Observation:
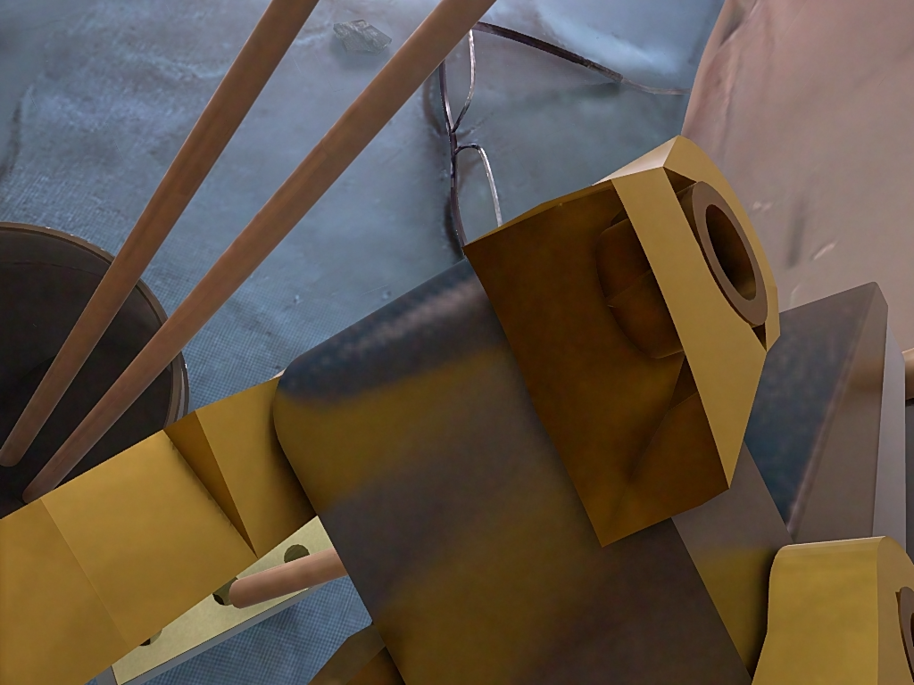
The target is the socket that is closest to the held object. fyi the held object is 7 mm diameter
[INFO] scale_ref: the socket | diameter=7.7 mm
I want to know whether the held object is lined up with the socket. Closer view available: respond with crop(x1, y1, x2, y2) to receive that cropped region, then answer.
crop(190, 555, 320, 685)
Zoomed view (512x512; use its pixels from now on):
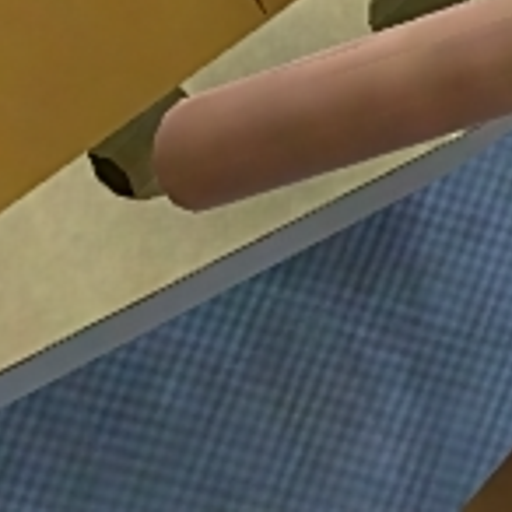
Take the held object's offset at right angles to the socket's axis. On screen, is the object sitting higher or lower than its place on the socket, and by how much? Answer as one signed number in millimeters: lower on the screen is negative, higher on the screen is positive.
-3.0 mm
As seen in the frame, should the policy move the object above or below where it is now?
Above
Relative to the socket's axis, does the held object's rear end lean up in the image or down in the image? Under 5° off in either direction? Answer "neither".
neither
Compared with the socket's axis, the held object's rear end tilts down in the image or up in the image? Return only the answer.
up
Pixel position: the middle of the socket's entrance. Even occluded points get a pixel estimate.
[147, 139]
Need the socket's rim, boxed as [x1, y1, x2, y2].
[87, 81, 206, 200]
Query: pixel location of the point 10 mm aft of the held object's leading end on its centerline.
[300, 120]
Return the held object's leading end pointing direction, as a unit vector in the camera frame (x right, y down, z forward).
[-0.82, 0.40, 0.42]
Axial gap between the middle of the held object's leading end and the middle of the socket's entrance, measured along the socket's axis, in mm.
9.9 mm
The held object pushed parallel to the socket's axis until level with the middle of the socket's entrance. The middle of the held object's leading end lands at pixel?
[156, 189]
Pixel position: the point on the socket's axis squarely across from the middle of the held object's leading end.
[182, 104]
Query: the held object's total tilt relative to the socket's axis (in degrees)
25.5
